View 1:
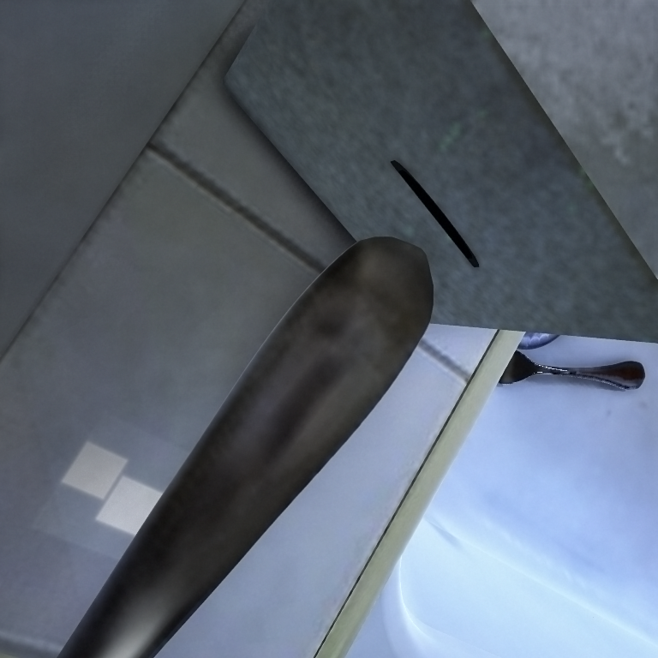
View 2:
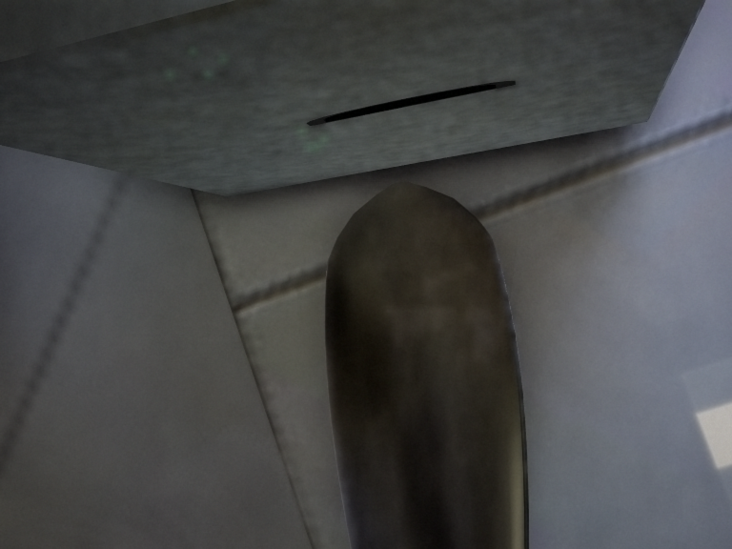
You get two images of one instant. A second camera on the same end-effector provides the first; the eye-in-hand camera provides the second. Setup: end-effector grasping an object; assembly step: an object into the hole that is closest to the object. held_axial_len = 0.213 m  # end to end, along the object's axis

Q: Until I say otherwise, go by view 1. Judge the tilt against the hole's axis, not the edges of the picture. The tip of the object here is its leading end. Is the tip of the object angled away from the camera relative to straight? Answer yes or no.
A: yes

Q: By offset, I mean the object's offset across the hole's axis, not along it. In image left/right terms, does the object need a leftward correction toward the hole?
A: Yes

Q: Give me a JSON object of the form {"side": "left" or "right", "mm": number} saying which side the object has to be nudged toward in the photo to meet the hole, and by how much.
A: {"side": "left", "mm": 1.9}

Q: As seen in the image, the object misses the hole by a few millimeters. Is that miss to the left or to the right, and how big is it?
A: To the right, 1.9 mm

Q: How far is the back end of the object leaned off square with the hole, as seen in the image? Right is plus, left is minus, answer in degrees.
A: 3.4°

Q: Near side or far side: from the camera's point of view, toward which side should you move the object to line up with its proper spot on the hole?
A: Far side

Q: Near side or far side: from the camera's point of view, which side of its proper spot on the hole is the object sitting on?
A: Near side
